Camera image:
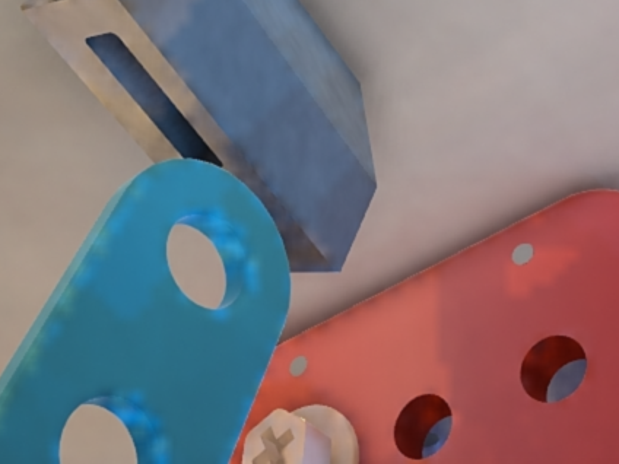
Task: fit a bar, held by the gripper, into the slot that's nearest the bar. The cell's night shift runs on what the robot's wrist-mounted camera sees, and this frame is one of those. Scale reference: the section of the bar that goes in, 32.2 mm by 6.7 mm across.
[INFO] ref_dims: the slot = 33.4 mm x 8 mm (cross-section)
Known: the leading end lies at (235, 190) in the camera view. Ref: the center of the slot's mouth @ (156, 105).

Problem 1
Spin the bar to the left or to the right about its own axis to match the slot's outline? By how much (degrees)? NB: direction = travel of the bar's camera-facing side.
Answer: right, 16°

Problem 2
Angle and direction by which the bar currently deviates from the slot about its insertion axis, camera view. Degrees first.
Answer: 16° counterclockwise

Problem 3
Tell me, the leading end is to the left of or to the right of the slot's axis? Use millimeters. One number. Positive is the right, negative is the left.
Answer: 19

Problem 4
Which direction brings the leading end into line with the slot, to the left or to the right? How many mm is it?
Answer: left, 19 mm

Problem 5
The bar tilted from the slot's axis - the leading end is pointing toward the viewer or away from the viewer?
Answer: away

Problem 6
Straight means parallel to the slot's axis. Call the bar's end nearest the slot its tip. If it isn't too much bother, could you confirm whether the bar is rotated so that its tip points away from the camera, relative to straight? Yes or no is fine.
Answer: Yes

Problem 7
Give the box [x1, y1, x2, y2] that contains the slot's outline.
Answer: [82, 31, 225, 170]

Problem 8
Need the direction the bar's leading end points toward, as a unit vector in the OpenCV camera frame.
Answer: [0.33, -0.64, 0.69]

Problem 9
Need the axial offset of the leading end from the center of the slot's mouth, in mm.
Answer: 7 mm

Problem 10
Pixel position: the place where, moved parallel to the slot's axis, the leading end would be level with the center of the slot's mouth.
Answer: (252, 157)
